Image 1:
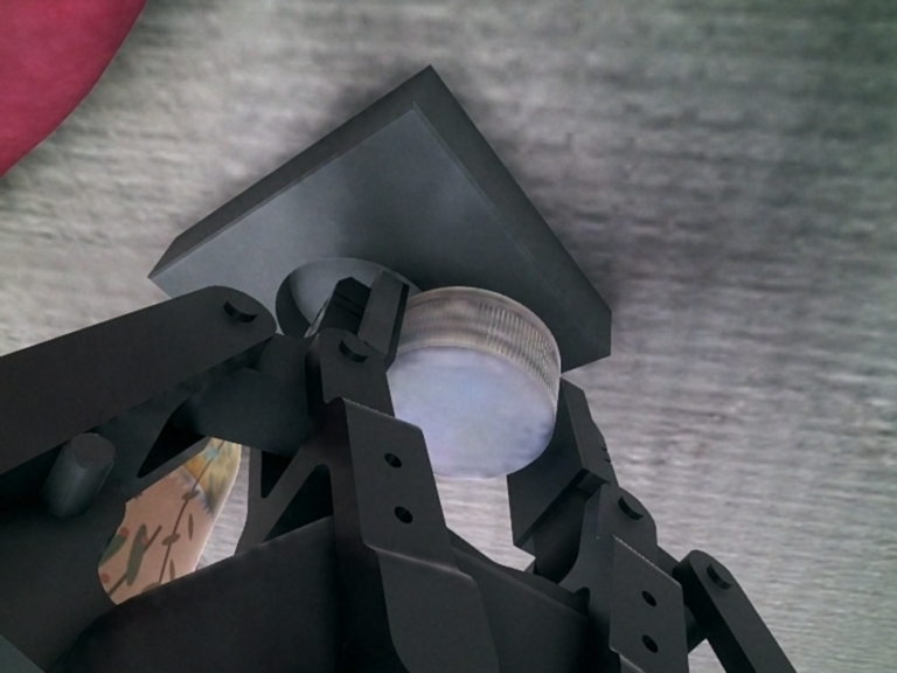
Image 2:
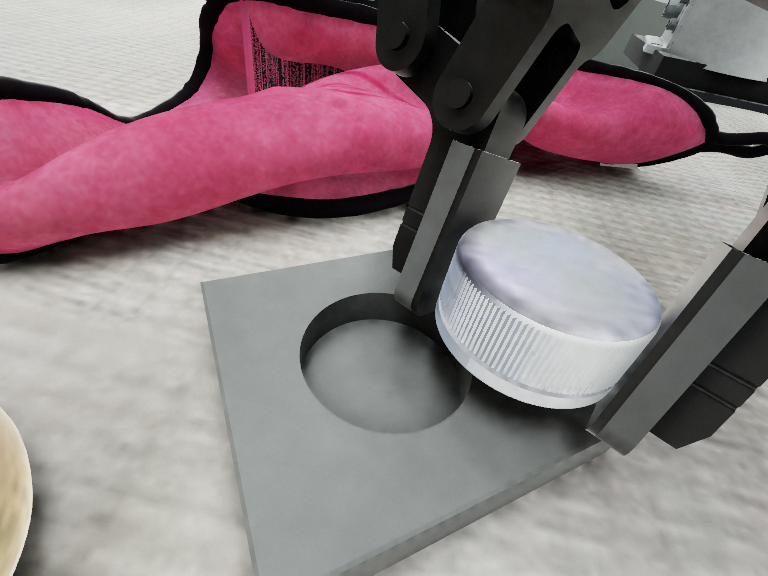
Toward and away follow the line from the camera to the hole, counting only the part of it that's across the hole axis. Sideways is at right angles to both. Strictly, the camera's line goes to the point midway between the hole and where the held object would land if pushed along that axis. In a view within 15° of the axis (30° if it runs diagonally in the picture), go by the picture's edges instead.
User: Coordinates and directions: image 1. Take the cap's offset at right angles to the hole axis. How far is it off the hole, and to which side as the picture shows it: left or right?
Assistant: 26.0 mm to the right
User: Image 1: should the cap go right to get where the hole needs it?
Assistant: no
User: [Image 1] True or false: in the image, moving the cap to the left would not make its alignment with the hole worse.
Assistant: True
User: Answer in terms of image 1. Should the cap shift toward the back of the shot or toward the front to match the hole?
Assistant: Toward the back
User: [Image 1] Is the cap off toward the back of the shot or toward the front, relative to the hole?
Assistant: Toward the front
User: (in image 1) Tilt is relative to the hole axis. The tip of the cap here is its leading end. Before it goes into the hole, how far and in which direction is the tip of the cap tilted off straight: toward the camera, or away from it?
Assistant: 4° away from the camera
